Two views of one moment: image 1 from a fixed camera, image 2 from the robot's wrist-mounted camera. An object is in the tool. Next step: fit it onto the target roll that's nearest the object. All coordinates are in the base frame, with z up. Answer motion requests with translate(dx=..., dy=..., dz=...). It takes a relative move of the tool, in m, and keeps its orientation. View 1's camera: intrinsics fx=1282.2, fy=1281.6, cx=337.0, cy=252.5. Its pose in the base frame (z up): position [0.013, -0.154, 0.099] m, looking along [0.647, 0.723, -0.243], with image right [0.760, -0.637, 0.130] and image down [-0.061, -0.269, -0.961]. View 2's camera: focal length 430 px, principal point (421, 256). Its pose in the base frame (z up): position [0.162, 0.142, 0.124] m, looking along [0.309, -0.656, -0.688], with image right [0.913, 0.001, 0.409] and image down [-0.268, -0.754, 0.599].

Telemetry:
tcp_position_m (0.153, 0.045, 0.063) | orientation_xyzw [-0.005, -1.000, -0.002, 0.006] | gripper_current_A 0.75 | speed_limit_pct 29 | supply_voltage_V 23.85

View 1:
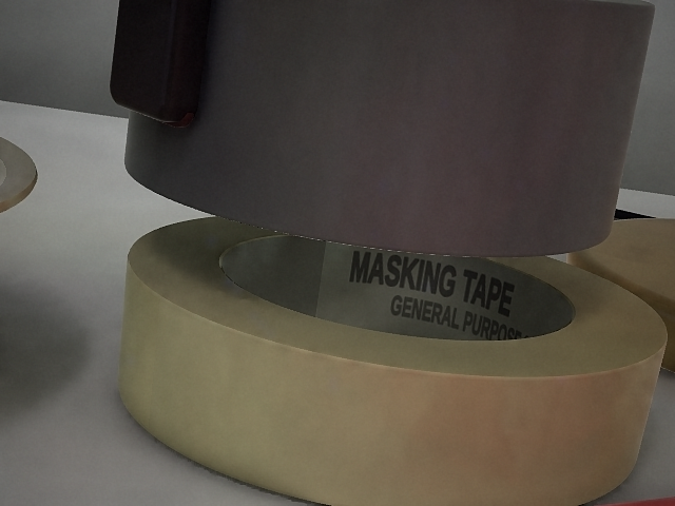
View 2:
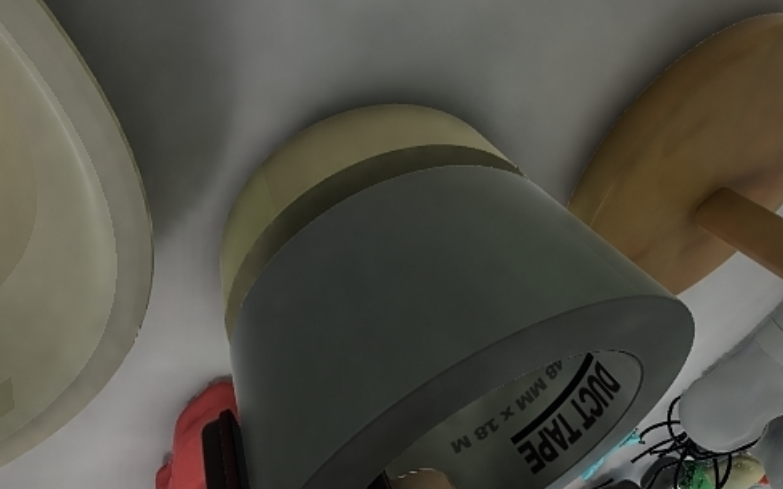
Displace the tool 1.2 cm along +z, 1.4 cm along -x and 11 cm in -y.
translate(dx=-0.014, dy=-0.110, dz=0.012)
